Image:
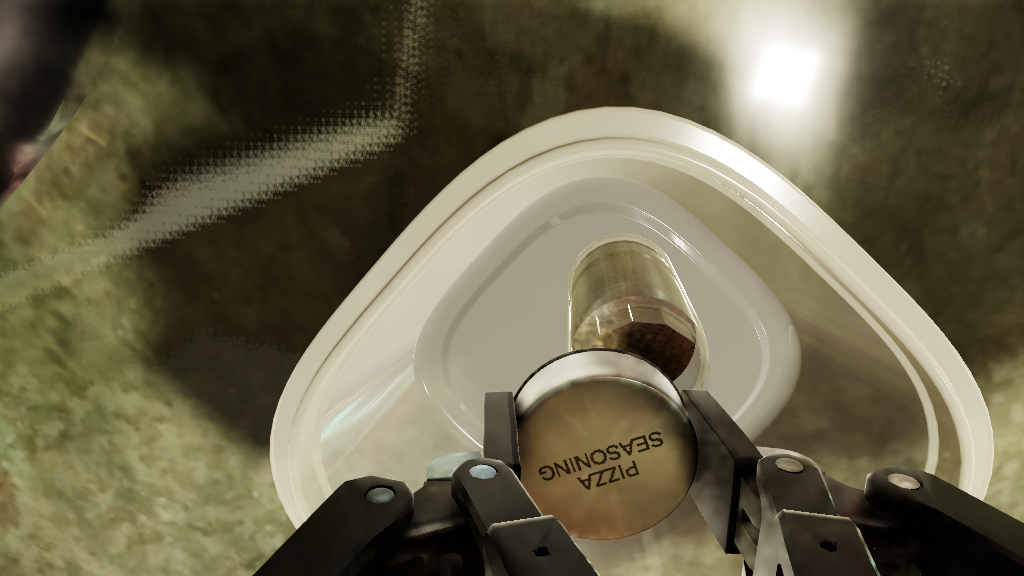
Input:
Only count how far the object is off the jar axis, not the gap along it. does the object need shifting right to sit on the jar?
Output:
yes
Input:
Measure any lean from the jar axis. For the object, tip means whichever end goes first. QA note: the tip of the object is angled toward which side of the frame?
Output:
Left
